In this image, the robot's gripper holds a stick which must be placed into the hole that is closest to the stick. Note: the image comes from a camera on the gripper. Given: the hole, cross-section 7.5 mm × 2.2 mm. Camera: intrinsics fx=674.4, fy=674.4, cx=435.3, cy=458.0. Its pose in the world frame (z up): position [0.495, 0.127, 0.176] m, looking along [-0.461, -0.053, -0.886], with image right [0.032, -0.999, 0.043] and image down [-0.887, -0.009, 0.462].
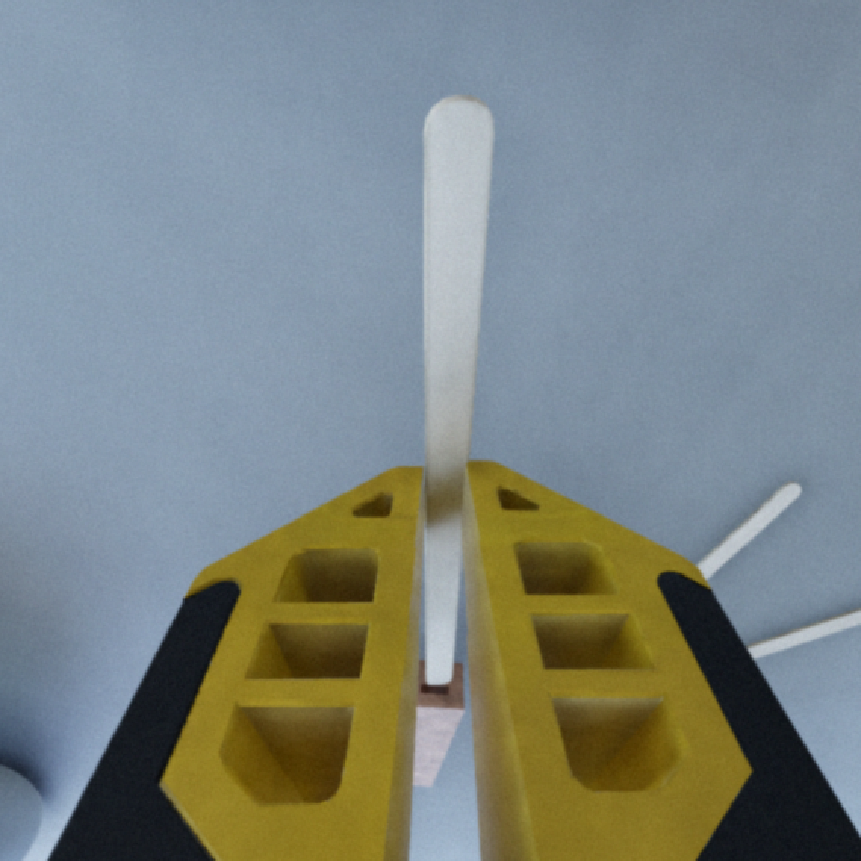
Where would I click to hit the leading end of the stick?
[439, 683]
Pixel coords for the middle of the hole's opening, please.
[435, 689]
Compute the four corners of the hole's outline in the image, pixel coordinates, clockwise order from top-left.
[420, 684], [449, 686], [449, 694], [420, 692]
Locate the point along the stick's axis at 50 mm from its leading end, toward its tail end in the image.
[442, 587]
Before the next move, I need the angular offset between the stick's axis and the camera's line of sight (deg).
20 deg
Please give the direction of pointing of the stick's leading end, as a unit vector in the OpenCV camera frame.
[-0.01, 0.63, 0.78]
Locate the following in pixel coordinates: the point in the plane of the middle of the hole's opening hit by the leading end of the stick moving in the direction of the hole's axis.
[436, 690]
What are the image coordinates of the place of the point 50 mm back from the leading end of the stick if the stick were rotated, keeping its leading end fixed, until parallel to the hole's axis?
[479, 566]
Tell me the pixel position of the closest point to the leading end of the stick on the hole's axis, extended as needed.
[437, 681]
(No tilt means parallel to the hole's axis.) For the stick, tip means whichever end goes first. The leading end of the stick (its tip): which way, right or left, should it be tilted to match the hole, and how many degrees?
Left, 6°
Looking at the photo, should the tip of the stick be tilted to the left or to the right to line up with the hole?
To the left.
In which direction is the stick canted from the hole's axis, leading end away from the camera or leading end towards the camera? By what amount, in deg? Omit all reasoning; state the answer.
Away, 8 deg
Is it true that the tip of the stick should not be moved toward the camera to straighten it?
No
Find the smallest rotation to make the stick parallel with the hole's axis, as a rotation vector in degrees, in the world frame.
[3, 6, -8]
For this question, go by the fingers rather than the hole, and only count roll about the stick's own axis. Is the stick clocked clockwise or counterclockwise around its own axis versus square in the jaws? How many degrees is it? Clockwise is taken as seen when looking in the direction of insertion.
Counterclockwise, 9 deg
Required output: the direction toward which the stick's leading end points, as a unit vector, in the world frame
[-0.91, -0.04, -0.40]
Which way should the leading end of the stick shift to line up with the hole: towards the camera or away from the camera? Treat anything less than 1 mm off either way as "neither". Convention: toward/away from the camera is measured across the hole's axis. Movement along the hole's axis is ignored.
neither
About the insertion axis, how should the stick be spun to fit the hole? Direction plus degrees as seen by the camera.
CW 9°
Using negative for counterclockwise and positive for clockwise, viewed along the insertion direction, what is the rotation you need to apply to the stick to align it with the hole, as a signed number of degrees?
+9°
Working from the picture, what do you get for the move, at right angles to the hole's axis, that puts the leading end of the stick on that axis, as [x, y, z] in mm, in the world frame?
[0.1, 0.3, -0.3]
